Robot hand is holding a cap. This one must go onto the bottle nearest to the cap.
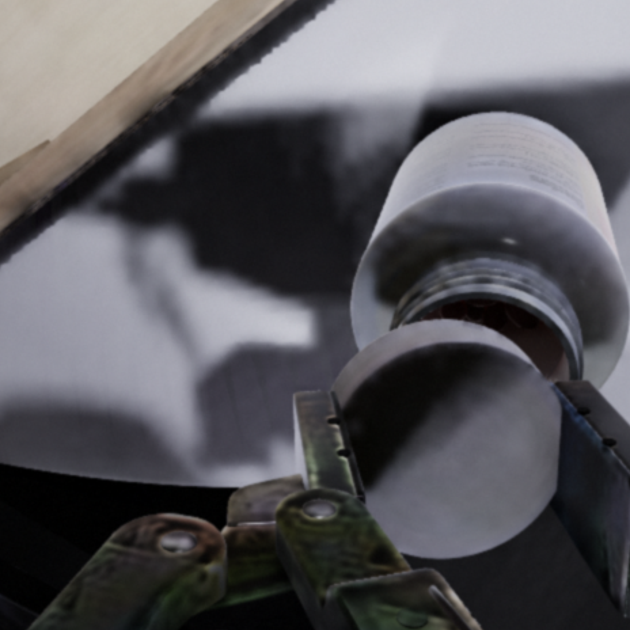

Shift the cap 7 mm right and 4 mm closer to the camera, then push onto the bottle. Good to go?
Not yet. Swing the cap's back end 16° left and 8° farther from the camera, pivoting on its leading end. Then make that move, and slide it straight on.
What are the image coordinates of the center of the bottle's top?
(480, 376)
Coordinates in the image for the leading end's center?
(435, 427)
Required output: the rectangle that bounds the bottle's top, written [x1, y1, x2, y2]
[387, 290, 579, 455]
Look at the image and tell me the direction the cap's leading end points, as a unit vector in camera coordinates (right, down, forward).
[-0.02, -0.29, 0.96]
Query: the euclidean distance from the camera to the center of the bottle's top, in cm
18.4 cm
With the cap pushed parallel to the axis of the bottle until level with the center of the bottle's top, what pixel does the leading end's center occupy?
(440, 390)
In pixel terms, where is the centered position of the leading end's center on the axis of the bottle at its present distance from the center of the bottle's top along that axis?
(478, 412)
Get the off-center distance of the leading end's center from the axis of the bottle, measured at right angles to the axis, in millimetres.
8
